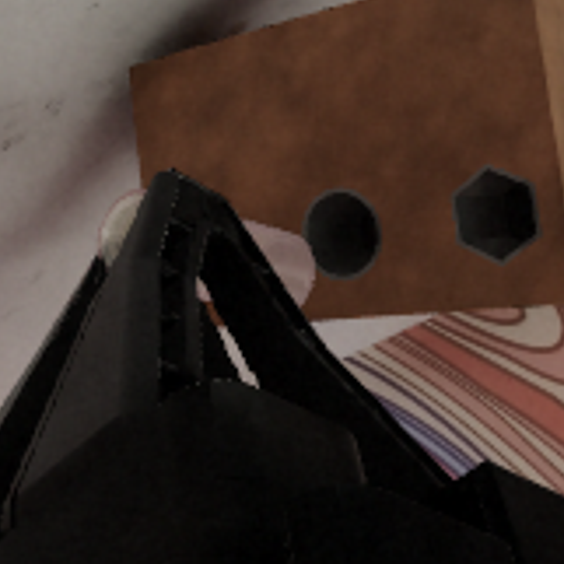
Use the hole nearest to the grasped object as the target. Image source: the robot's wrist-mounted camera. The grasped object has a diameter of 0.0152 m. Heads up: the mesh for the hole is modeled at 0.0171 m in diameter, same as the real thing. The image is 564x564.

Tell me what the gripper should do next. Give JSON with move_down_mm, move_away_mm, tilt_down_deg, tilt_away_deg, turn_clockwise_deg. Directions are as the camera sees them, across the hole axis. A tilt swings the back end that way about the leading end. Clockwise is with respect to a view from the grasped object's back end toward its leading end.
{"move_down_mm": -6.4, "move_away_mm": 6.4, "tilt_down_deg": 15, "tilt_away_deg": -6, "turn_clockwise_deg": 0}
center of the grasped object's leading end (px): [282, 274]
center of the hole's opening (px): [340, 234]
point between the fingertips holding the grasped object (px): [165, 219]
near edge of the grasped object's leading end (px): [315, 270]
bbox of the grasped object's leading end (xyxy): [251, 233, 315, 317]
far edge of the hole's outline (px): [306, 238]
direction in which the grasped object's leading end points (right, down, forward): [0.74, 0.25, 0.63]
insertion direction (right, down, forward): [0.66, 0.02, 0.75]
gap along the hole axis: 31.0 mm
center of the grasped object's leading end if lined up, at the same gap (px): [250, 242]
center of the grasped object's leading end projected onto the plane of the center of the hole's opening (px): [371, 263]
